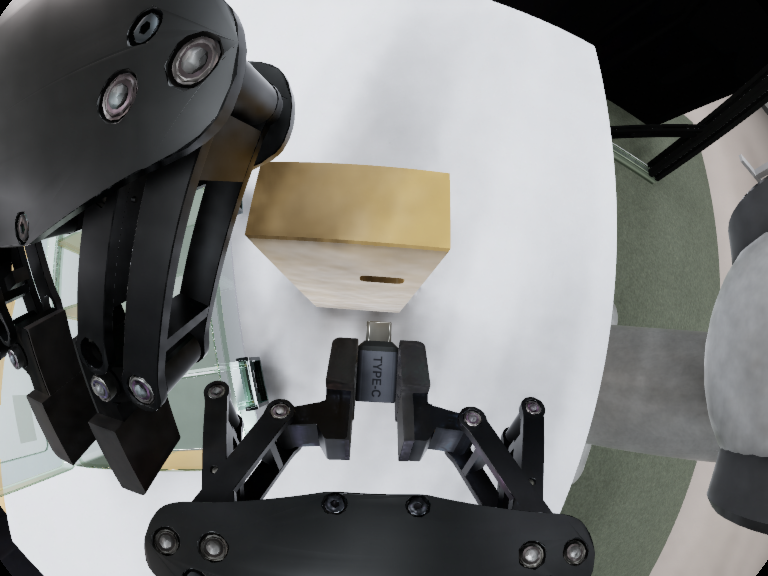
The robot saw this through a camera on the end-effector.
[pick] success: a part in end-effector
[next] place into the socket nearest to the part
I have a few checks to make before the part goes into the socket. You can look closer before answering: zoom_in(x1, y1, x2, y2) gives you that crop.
zoom_in(310, 230, 500, 420)
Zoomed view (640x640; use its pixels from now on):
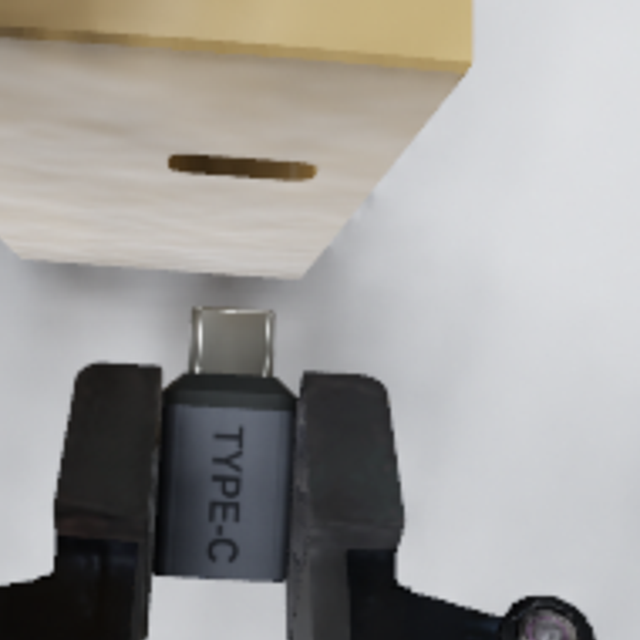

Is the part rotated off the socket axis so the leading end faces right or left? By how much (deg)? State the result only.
1° left

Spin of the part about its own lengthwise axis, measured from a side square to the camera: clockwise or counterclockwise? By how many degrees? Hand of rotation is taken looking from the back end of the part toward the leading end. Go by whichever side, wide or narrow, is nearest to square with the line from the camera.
2° clockwise
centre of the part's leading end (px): (233, 309)
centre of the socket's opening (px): (242, 168)
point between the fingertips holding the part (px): (226, 441)
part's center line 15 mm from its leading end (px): (225, 464)
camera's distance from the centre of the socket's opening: 10.6 cm
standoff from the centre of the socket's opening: 13.6 mm
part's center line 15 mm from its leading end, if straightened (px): (223, 463)
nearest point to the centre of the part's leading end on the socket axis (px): (233, 307)
